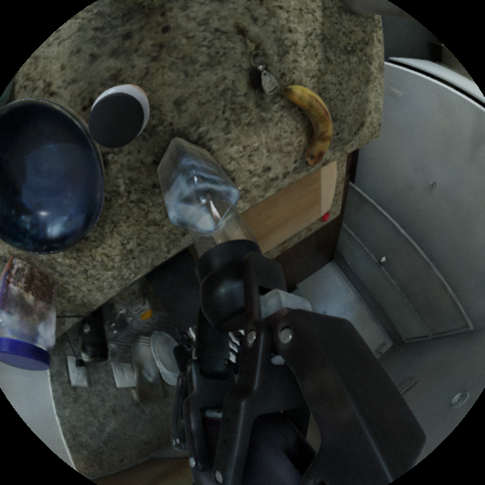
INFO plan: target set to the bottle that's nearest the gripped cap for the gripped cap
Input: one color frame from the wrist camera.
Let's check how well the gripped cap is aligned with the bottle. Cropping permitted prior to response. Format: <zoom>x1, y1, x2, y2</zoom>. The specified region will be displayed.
<zoom>160, 200, 290, 330</zoom>
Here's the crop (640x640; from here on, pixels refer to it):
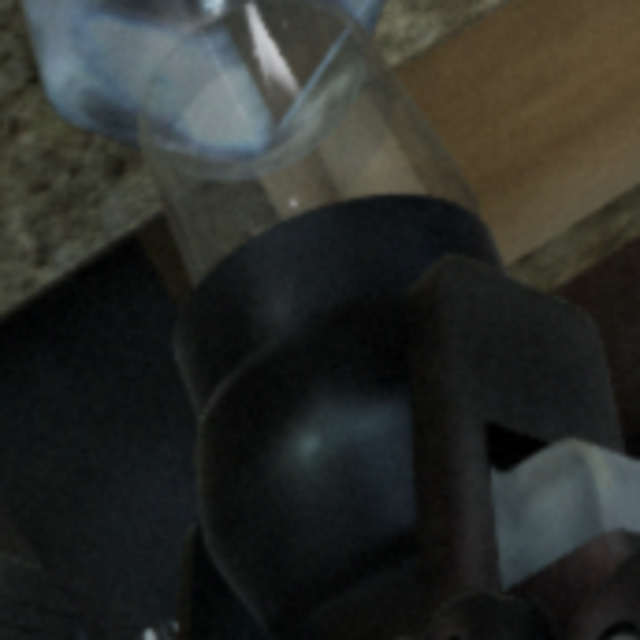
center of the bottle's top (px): [353, 277]
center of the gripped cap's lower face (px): [339, 310]
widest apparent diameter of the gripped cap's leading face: 340 px
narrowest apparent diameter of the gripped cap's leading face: 183 px
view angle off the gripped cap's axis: 58°
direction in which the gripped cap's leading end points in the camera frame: [-0.34, -0.73, 0.59]
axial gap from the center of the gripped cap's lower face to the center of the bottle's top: 0.006 m
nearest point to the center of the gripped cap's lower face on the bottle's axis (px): [370, 309]
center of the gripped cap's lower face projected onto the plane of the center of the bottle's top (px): [323, 277]

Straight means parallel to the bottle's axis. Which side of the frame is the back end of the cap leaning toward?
Left

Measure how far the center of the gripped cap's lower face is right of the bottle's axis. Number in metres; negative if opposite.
-0.004

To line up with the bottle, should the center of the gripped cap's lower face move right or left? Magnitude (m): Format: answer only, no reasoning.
right, 0.004 m

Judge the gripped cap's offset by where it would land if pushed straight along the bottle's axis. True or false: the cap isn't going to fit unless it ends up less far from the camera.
False

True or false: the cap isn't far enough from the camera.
True
